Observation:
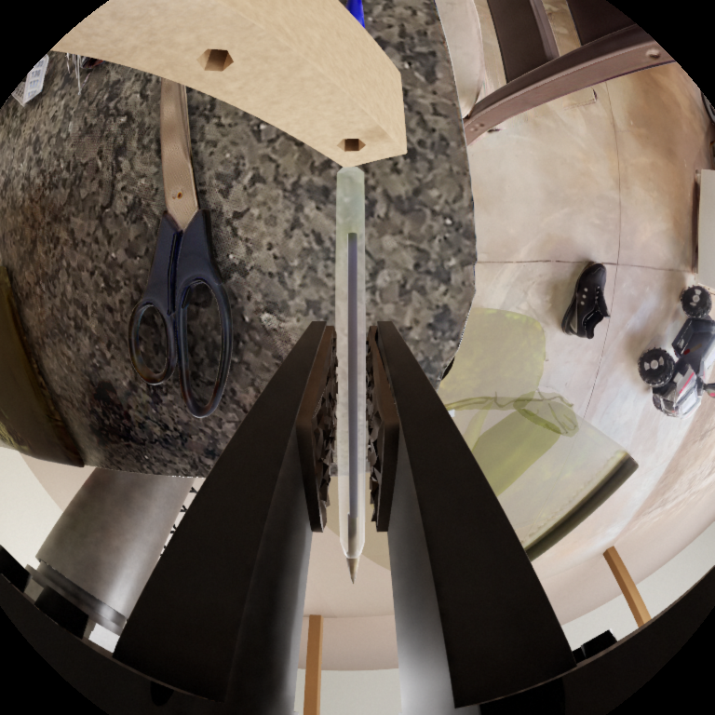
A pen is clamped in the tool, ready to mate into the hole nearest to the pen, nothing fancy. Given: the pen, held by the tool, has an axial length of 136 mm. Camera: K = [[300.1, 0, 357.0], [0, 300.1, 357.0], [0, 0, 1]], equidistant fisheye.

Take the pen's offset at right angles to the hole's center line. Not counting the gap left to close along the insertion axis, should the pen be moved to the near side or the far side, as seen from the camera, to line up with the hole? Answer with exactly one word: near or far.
far
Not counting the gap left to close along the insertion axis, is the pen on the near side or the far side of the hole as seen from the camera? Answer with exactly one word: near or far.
near
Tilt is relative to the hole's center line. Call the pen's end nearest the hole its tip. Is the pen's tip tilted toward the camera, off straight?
No.
